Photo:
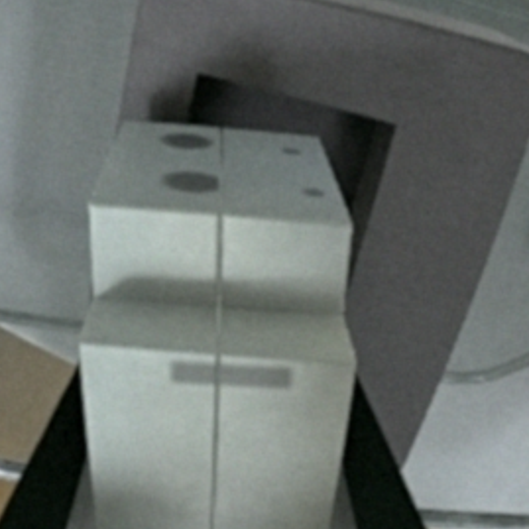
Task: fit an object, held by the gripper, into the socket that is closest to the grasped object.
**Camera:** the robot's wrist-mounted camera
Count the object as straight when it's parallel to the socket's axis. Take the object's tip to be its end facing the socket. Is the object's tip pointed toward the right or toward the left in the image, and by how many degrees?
Toward the right, 5°
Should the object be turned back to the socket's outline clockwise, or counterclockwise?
clockwise
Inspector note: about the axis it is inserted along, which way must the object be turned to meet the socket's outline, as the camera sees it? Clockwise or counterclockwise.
clockwise
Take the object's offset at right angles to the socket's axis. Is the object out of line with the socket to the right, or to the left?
left
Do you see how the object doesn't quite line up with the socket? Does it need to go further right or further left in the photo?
It needs to go further right.
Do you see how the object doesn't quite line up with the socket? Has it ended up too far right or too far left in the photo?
It's ended up too far left.
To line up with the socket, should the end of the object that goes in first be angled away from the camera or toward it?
away
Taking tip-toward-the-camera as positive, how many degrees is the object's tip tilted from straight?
3 degrees
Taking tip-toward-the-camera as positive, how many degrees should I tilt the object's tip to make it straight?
-3 degrees
